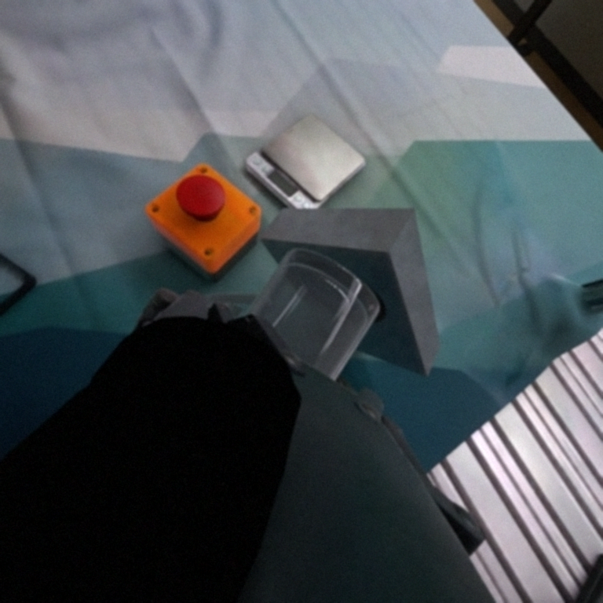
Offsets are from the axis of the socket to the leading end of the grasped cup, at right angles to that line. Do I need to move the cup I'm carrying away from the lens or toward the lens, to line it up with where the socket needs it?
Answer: I need to move it away from the lens.

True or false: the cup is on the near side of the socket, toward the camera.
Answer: True

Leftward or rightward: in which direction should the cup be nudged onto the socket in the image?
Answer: Rightward

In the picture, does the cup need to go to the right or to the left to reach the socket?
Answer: It needs to go to the right.

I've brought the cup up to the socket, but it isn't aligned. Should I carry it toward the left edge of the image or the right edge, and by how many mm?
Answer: The right edge, 8.9 mm

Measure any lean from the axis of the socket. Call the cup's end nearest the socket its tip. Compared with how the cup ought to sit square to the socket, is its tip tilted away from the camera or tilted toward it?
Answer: Toward it

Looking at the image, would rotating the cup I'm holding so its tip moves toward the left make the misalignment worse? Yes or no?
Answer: No

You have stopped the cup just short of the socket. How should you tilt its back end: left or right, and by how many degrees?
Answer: Right, 2°

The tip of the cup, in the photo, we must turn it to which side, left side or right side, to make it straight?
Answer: left
